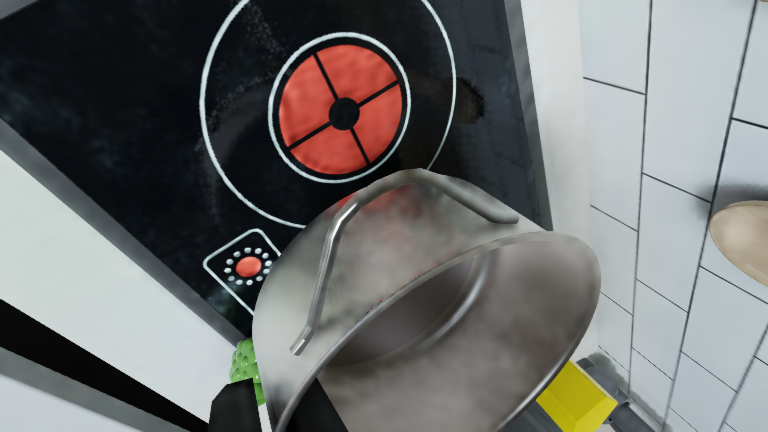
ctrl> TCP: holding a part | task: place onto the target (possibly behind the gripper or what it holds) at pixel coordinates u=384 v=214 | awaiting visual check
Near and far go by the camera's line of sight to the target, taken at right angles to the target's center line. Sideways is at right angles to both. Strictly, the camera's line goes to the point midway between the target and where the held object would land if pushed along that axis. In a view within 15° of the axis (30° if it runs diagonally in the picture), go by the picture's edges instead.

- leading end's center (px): (384, 285)
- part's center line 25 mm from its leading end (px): (415, 329)
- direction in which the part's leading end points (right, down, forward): [-0.46, -0.52, 0.72]
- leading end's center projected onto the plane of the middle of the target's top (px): (347, 235)
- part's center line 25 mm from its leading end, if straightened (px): (414, 326)

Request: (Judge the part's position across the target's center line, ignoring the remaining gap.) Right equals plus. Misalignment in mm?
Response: -20.4 mm

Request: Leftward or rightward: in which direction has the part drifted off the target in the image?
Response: Leftward

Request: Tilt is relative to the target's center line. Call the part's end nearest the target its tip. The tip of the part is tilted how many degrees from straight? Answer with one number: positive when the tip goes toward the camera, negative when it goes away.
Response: +4°

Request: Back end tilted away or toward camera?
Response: away
